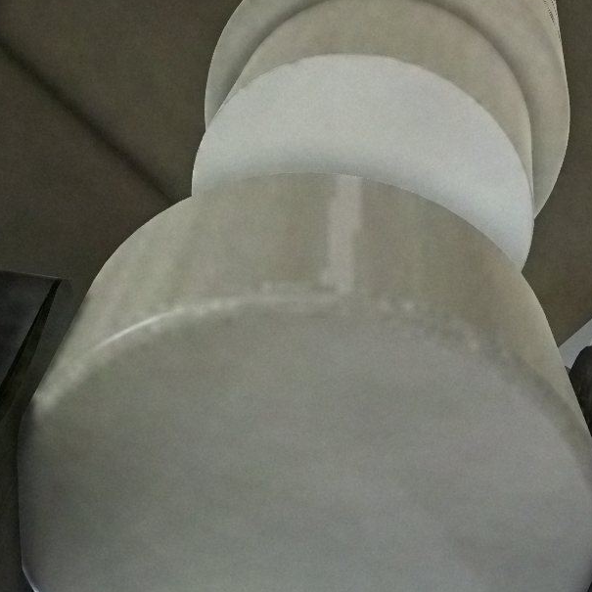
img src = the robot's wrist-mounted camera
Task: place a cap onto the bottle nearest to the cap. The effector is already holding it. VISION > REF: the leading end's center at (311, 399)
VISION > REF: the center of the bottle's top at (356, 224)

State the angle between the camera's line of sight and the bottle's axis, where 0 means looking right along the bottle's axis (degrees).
34°
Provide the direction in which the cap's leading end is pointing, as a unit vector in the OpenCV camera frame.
[0.05, -0.53, 0.85]
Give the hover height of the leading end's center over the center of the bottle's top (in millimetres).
26.7 mm
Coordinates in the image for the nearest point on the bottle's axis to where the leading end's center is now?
(315, 381)
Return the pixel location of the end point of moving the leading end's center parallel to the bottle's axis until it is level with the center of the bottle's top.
(353, 242)
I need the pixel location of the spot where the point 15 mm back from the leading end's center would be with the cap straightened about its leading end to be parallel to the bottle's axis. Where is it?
(276, 533)
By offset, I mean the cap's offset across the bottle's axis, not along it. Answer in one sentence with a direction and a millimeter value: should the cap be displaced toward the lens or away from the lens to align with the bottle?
It should be displaced 2.6 mm toward the lens.
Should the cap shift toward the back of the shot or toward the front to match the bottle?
Toward the front
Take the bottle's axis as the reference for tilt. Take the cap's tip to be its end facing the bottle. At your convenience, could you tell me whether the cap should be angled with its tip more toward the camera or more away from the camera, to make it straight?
Toward
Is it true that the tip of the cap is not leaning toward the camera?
Yes
